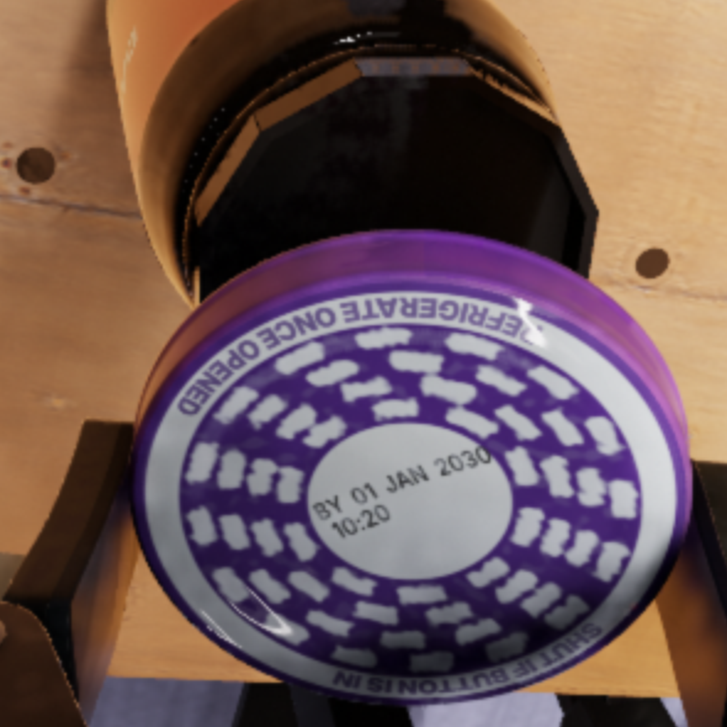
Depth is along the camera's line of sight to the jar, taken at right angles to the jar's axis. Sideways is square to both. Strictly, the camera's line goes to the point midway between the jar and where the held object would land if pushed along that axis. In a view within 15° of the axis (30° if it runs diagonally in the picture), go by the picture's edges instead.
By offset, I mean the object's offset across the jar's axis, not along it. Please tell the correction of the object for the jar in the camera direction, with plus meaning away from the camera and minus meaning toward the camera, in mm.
-1 mm

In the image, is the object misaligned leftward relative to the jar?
Yes

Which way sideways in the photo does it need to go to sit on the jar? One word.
right

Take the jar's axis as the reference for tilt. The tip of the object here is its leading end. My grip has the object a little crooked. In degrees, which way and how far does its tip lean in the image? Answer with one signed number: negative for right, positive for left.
-14.2°

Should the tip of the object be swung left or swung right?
It should be swung left.

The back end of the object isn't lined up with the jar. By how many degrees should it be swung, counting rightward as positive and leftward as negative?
+14.2°
